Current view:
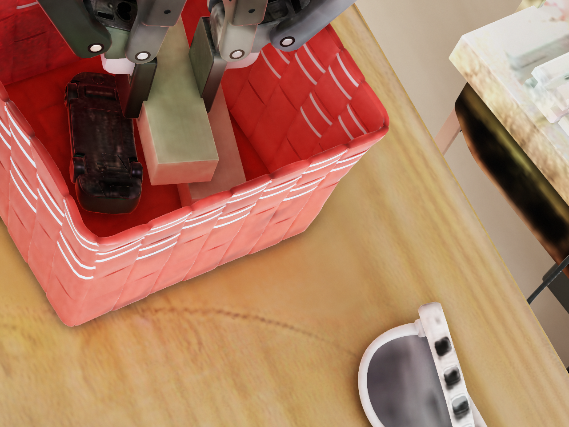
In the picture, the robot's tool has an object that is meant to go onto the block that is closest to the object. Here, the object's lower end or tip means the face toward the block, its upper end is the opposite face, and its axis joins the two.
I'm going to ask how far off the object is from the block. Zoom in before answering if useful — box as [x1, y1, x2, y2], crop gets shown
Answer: [0, 0, 290, 290]
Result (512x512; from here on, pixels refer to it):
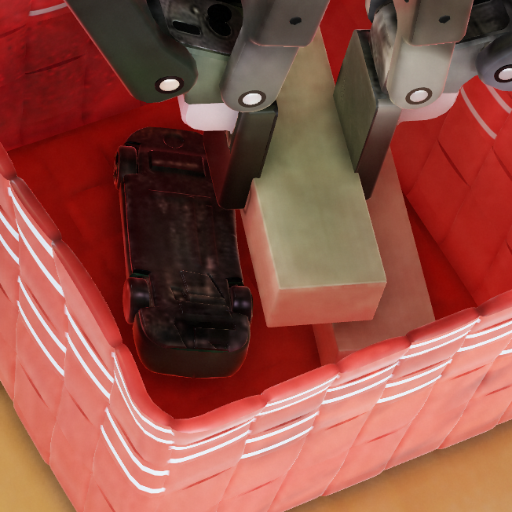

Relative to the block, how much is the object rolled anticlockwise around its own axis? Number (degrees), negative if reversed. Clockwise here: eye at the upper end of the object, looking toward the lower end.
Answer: 1
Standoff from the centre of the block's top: 18.2 mm

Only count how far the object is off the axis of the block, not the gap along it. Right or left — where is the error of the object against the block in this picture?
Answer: Left

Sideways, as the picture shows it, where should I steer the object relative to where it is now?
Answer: Further right
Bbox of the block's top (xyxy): [275, 87, 444, 352]
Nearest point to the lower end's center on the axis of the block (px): (375, 168)
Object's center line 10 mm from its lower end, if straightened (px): (294, 158)
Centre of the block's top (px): (357, 214)
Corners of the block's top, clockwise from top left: (275, 89), (376, 87), (444, 345), (337, 352)
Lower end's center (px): (285, 184)
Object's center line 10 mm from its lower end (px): (293, 157)
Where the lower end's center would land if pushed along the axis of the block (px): (270, 230)
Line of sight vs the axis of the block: 38°

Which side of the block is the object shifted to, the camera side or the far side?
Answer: The camera side, 13.0 mm.

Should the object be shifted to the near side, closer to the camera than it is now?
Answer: No
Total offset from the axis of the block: 22.2 mm
